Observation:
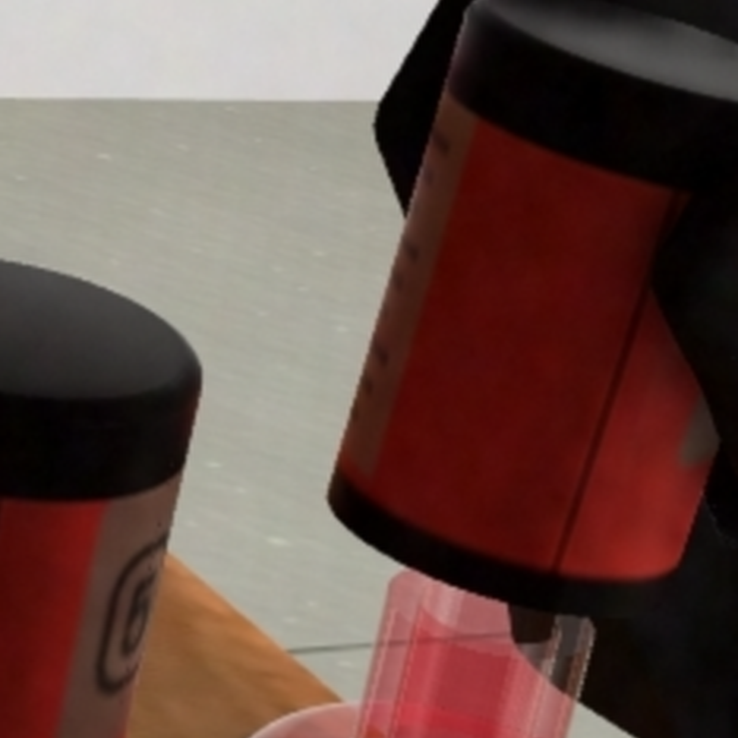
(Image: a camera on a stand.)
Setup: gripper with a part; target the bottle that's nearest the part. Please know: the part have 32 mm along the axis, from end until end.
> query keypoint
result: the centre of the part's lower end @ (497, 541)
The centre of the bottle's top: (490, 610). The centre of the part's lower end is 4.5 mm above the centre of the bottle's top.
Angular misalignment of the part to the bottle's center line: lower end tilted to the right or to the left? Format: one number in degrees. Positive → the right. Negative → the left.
-3.5
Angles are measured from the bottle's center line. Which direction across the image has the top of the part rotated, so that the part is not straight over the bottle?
Right
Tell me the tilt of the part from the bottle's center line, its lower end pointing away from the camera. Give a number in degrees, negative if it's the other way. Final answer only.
-4.3
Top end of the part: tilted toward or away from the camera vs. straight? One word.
away
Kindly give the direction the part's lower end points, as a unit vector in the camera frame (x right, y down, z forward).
[-0.26, 0.91, 0.33]
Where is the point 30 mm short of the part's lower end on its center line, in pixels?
(643, 75)
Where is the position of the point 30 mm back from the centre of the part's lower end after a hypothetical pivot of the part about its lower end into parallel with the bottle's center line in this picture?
(611, 76)
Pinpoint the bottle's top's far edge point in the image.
(500, 570)
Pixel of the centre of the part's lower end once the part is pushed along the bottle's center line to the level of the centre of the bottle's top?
(481, 607)
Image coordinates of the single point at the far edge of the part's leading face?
(509, 490)
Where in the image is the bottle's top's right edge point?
(595, 636)
